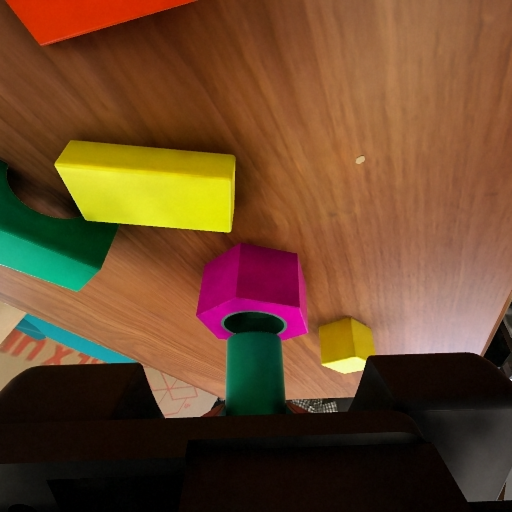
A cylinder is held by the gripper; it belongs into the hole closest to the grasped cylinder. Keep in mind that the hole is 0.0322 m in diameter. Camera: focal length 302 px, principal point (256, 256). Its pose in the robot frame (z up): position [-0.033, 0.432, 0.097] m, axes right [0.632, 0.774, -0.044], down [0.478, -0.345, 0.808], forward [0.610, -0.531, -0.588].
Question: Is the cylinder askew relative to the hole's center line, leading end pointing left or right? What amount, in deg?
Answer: 4 deg left
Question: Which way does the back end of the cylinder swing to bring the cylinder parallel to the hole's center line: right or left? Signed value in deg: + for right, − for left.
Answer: -4
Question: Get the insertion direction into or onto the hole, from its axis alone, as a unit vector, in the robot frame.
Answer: [0.00, 0.00, -1.00]
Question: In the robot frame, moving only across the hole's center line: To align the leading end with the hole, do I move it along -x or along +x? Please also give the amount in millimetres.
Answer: 7 mm -x
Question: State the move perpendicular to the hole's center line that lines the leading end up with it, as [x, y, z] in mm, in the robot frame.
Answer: [-7.2, 5.5, 0.0]
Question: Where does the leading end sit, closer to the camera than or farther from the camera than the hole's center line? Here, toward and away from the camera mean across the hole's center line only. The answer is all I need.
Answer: farther
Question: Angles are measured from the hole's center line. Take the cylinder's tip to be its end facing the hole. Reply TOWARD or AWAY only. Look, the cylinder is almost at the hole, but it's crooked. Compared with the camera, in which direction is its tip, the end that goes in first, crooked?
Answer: TOWARD
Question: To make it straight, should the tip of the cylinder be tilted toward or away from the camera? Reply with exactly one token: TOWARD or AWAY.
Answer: AWAY
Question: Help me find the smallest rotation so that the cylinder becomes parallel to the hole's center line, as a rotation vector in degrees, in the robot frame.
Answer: [0, -6, 0]
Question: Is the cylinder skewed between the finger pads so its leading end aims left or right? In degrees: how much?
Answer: 1 deg right
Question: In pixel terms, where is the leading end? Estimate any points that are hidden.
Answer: (254, 339)
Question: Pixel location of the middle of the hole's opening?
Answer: (254, 325)
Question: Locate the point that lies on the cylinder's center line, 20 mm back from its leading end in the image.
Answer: (254, 378)
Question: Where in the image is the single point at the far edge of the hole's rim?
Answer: (253, 336)
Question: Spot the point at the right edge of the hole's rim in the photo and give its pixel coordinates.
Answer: (284, 326)
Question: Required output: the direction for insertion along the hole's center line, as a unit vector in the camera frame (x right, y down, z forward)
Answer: [0.04, -0.81, 0.59]
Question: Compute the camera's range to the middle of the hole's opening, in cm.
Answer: 16.5 cm
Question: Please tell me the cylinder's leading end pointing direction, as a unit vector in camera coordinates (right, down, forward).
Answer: [-0.02, -0.85, 0.52]
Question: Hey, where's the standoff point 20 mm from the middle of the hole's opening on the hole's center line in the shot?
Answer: (252, 363)
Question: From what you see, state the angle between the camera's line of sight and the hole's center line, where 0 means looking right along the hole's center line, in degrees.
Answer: 67
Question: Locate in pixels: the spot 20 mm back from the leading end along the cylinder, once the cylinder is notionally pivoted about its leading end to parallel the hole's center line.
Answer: (252, 377)
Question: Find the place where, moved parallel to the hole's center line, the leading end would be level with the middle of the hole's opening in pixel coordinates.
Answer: (254, 332)
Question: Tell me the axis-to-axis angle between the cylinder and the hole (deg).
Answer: 6
